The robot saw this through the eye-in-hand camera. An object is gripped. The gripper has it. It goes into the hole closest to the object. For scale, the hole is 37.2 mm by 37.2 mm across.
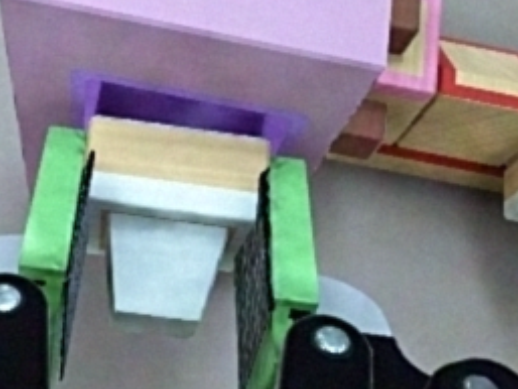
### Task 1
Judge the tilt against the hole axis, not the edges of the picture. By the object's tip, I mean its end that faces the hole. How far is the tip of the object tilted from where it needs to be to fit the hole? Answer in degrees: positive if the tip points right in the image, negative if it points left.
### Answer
-4°
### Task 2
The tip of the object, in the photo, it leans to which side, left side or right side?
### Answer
left
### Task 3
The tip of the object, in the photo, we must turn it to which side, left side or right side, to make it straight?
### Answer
right
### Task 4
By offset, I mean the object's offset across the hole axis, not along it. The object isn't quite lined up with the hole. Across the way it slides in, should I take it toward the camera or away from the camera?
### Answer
away
